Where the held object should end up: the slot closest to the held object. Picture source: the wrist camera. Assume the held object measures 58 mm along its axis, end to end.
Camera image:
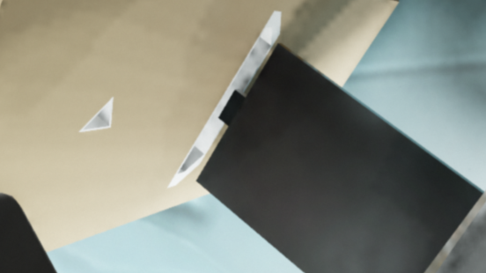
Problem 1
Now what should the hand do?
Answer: It's lined up and straight, so push it straight in.
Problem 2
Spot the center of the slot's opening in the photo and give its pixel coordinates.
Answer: (228, 102)
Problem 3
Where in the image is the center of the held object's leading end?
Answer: (228, 103)
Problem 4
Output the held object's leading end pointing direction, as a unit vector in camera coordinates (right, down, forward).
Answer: [-0.76, -0.58, 0.28]
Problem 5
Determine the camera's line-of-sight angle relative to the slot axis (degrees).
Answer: 69°
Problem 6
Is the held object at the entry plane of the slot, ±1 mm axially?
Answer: yes
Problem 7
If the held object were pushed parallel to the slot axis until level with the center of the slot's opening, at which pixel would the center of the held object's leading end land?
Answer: (228, 102)
